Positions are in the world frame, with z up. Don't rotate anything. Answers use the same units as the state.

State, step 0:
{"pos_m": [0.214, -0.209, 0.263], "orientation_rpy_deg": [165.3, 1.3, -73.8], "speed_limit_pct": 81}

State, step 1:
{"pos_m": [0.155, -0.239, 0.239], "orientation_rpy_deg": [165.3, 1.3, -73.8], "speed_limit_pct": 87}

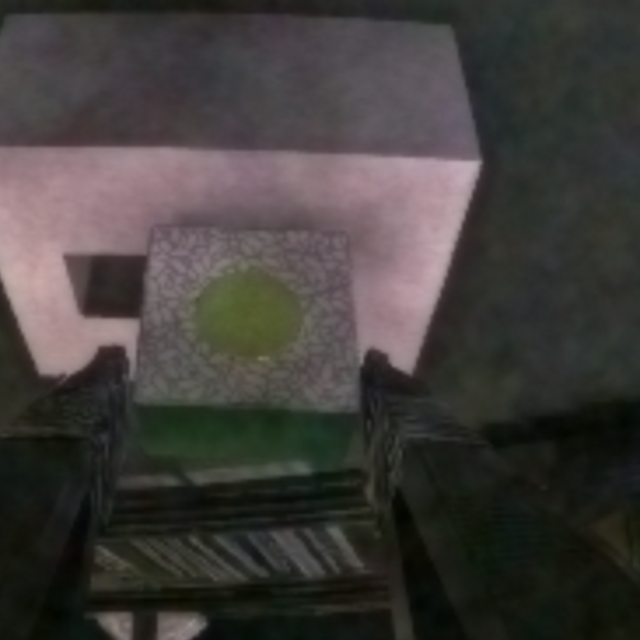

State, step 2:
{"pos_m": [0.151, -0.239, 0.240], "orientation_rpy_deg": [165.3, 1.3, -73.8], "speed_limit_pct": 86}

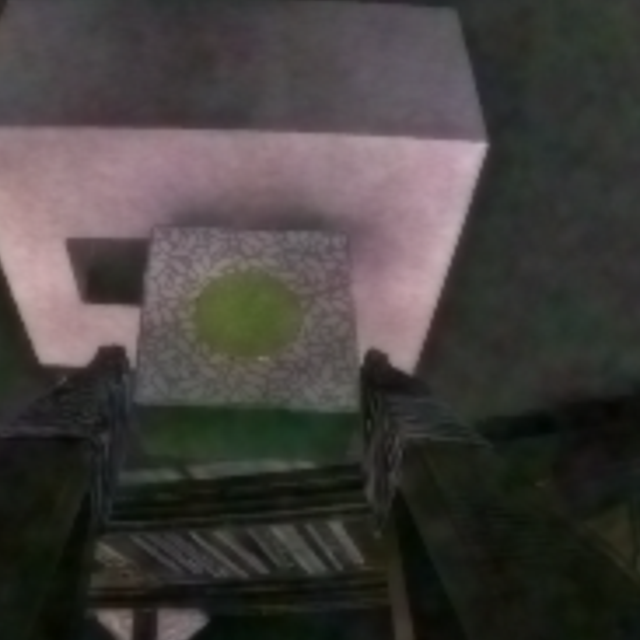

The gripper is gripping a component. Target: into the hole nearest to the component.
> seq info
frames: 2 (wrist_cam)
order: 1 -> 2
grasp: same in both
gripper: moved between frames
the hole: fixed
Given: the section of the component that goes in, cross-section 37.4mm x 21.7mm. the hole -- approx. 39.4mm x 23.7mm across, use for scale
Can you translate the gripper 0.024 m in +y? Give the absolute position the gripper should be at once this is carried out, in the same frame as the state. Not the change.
[0.151, -0.215, 0.240]
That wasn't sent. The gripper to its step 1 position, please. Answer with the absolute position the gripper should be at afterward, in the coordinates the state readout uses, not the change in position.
[0.155, -0.239, 0.239]
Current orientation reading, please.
[165.3, 1.3, -73.8]
